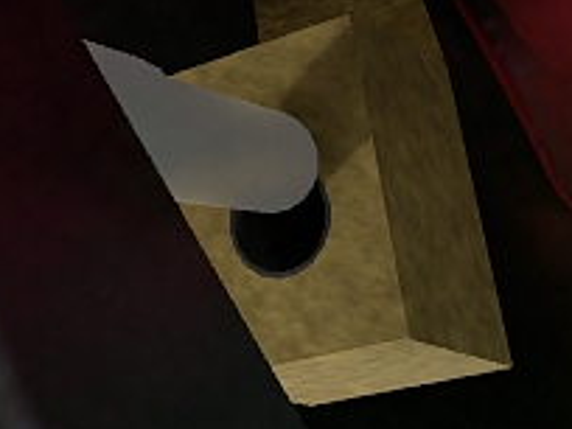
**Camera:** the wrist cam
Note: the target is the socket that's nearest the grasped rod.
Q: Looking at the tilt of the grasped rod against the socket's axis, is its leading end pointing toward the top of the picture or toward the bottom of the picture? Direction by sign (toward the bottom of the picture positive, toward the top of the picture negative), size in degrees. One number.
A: -4
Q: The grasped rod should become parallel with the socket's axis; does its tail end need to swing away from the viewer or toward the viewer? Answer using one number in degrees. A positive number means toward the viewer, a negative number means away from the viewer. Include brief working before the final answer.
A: Leading end at [273, 162]
30 mm back along its center line: [154, 137]
If it were straight, that would be at [88, 88]
The difference has a component of 70.6 px toward the viewer
At about 9.19 px/mm, that's 70.6 / 9.19 = 7.7 mm
Its tail end leans asin(7.7 / 30) = 15° that way, so its leading end points away from the viewer
So: -15
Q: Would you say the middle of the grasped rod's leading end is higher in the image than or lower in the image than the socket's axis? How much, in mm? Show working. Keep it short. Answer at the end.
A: Leading end at [273, 162], socket at [278, 218]
Gap along the axis ≈ 1.2 mm
Pushed straight in, it lands at [279, 164]
Its miss has a component of 50.3 px toward the top of the picture
Scale that way ≈ 10.14 px/mm
Offset = 50.3 / 10.14 = 5.0 mm
So: higher, 5.0 mm
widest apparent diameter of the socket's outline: 109 px
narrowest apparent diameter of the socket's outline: 90 px
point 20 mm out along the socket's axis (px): [161, 177]
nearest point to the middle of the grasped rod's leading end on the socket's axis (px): [272, 216]
